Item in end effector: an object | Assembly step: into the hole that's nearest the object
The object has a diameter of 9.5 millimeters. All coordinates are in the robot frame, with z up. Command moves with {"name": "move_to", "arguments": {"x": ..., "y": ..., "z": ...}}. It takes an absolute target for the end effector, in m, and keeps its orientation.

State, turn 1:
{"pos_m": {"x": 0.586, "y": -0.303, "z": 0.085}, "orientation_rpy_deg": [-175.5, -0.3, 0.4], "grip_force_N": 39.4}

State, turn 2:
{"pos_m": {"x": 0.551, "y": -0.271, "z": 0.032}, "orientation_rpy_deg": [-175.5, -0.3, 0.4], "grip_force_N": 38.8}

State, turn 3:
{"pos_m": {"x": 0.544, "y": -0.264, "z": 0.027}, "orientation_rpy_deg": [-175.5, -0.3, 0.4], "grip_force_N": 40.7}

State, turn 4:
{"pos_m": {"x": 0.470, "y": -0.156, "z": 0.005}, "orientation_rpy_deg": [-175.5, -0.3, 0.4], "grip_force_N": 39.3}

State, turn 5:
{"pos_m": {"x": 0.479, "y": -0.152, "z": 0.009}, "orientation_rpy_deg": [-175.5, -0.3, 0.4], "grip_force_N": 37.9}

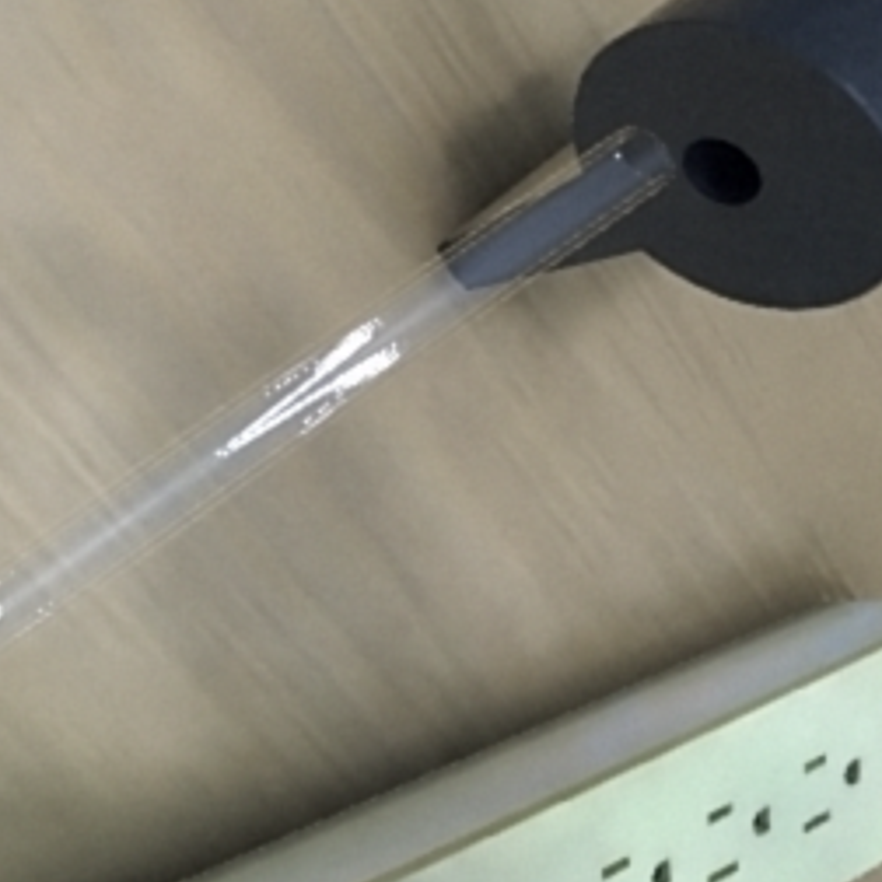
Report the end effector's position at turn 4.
{"x": 0.470, "y": -0.156, "z": 0.005}
